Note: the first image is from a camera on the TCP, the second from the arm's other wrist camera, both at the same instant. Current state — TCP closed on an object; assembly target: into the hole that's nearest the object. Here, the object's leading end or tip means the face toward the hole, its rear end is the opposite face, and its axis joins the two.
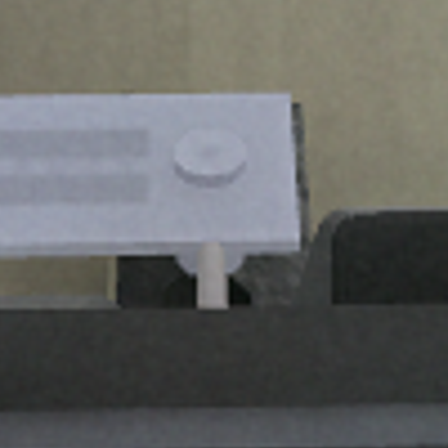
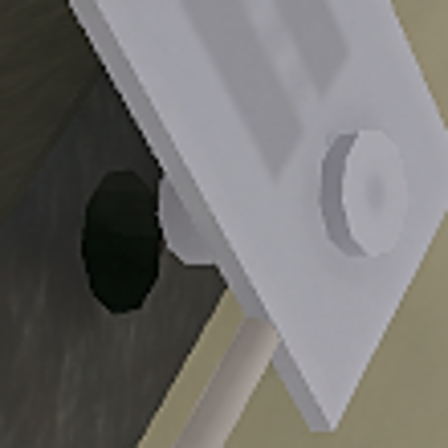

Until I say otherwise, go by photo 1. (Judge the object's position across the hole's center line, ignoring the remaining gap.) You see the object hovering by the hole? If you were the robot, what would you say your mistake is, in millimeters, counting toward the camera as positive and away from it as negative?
-2.8 mm

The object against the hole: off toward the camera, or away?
away

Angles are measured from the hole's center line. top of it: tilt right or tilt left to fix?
right

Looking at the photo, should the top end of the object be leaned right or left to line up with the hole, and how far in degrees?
Right, 5°
